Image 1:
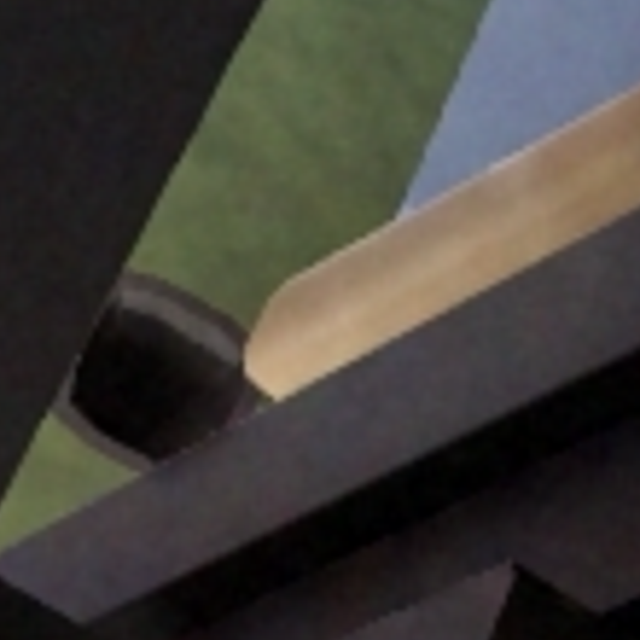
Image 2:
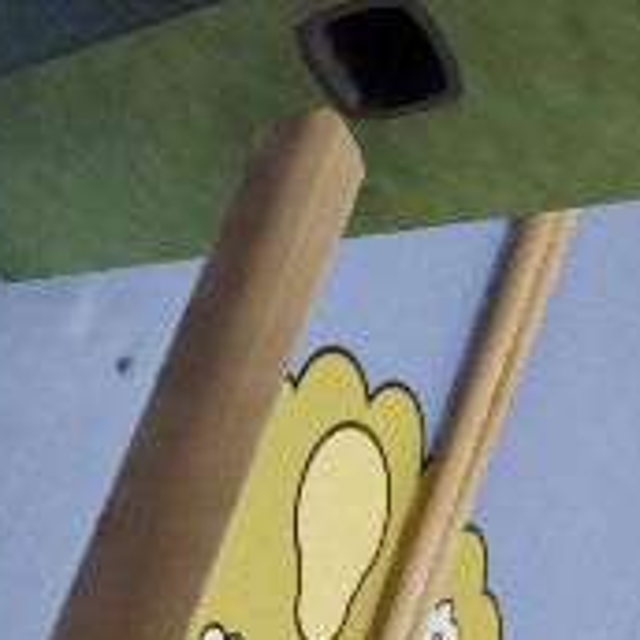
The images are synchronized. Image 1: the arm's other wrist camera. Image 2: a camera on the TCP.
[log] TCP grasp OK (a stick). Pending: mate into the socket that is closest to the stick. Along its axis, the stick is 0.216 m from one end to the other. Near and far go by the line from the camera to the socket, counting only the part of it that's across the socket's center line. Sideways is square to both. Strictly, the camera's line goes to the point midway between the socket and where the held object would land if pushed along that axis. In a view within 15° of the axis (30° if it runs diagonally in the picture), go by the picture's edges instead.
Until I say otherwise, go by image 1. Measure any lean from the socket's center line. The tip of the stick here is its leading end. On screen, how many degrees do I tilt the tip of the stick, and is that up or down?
5.4°, down

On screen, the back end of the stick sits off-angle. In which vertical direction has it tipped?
Down

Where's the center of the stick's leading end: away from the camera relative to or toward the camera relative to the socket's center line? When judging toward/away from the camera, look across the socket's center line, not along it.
Away

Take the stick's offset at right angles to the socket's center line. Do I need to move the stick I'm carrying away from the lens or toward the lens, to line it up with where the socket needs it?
I need to move it toward the lens.

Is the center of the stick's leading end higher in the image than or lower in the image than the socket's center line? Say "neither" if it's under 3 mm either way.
Lower

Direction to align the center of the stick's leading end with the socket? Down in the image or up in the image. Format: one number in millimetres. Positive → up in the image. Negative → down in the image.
+3.6
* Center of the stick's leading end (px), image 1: (298, 356)
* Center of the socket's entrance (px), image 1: (159, 379)
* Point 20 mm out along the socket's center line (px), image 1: (335, 238)
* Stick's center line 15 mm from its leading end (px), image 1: (446, 277)
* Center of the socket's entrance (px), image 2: (377, 61)
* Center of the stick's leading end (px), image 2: (315, 140)
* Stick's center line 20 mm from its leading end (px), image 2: (218, 385)
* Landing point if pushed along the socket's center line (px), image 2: (364, 20)
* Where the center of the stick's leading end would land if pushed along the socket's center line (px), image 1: (213, 423)

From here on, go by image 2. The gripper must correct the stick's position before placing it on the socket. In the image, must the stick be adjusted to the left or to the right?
To the right

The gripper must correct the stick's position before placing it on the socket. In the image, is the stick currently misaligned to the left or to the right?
To the left
